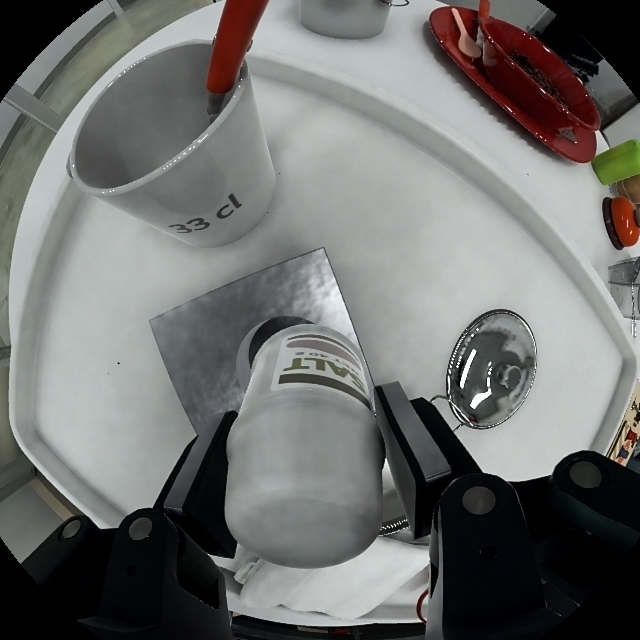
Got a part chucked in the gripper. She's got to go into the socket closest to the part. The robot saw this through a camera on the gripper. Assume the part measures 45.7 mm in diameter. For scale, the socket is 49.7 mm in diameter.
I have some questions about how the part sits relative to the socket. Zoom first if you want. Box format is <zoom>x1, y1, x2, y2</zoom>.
<zoom>90, 260, 450, 620</zoom>
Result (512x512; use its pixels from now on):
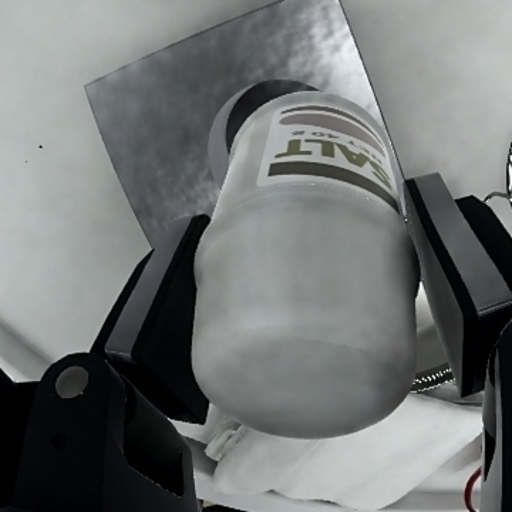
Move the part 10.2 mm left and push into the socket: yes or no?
No. Swing the part's rear end 8° up in the image, pivoting on its leading end. Then make that move, and slide it straight in.
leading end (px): (311, 171)
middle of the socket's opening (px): (280, 154)
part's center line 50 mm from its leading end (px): (303, 296)
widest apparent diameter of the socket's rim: 149 px
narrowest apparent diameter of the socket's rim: 142 px
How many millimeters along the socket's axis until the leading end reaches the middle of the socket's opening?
Unclear when looking along the axis: about 12 to 26 mm. A side view would settle it.
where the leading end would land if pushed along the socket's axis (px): (311, 153)
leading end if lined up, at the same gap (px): (274, 172)
